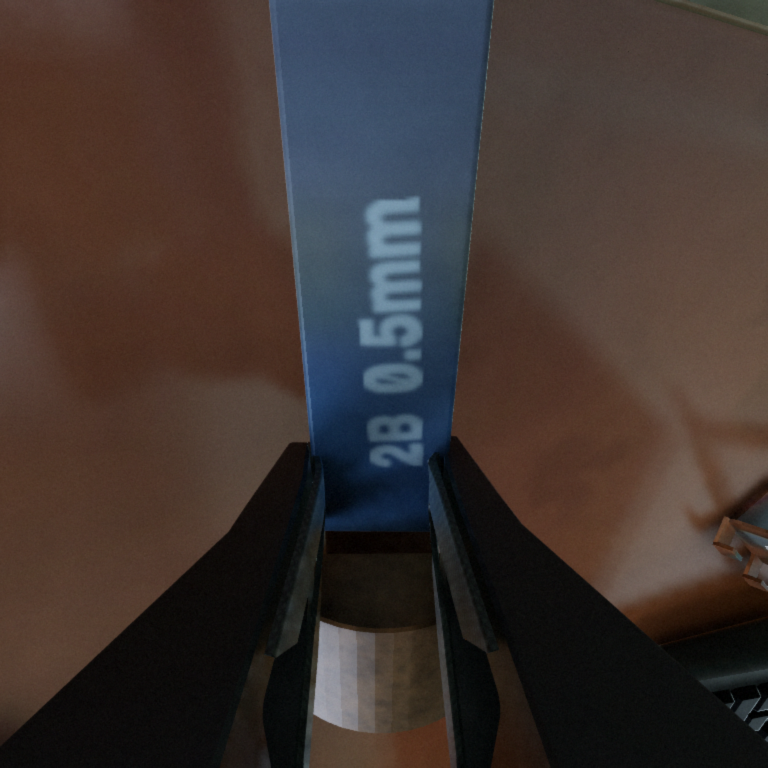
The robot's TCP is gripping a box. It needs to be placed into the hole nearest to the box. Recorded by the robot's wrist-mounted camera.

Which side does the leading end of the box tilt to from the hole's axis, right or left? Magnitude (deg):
0°
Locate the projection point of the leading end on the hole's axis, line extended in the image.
[382, 502]
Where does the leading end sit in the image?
[380, 502]
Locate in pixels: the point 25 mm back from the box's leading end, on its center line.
[380, 413]
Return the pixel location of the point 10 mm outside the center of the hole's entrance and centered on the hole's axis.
[382, 487]
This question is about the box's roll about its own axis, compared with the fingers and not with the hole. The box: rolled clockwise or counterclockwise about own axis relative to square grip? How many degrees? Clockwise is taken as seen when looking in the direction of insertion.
1° clockwise
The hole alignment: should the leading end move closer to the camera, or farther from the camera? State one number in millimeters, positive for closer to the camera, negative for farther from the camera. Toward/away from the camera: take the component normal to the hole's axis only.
0
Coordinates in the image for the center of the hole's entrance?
[382, 525]
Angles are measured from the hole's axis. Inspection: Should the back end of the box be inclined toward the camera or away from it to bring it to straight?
The back end should be inclined 9° away from the camera.
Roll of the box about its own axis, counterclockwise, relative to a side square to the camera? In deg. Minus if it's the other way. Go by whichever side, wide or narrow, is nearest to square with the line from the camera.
-1
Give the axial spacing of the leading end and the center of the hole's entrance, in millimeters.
6
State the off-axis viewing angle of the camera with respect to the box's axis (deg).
37
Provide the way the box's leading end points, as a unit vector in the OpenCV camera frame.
[-0.01, 0.72, 0.70]
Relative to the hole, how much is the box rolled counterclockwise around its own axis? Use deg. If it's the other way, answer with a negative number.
-1
